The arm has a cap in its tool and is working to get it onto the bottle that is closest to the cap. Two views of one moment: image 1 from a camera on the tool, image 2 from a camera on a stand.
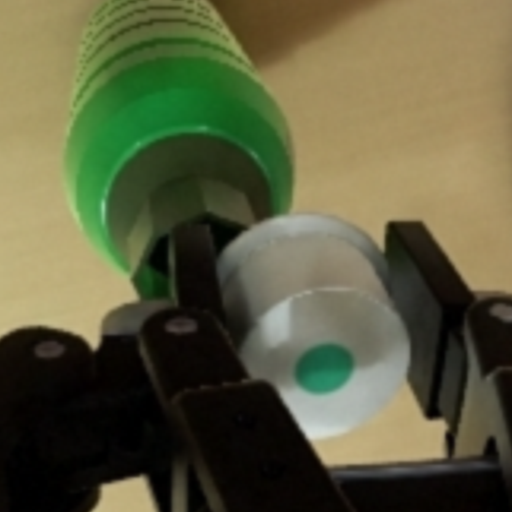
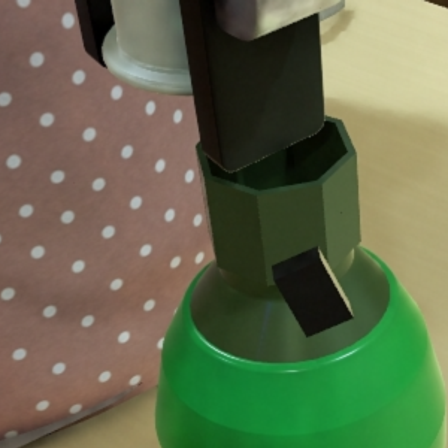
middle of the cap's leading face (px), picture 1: [297, 299]
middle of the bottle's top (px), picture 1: [204, 280]
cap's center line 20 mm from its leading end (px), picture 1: [320, 357]
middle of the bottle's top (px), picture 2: [276, 148]
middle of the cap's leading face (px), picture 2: [205, 46]
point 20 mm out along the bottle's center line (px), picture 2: [265, 46]
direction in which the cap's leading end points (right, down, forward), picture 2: [0.04, 0.75, 0.66]
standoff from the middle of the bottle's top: 14.7 mm
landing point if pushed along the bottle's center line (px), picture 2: [215, 119]
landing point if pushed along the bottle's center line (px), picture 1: [282, 264]
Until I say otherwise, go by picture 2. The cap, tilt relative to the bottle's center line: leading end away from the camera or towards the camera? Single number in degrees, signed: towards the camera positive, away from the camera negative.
1
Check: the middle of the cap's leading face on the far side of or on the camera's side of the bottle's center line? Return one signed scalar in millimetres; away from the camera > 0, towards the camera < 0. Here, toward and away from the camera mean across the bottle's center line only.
12.2
